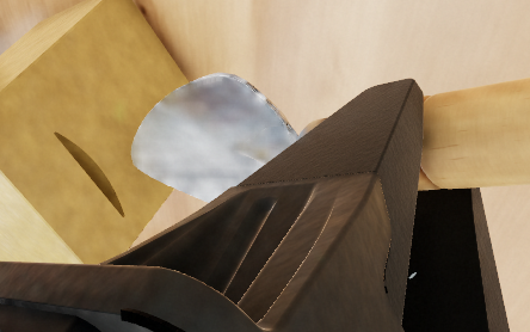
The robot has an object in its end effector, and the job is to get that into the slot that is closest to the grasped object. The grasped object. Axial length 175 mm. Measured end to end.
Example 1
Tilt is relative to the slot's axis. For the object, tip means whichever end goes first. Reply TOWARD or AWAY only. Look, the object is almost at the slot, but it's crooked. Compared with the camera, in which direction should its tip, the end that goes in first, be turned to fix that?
TOWARD
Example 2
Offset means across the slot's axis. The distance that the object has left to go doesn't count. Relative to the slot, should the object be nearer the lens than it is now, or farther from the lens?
Farther
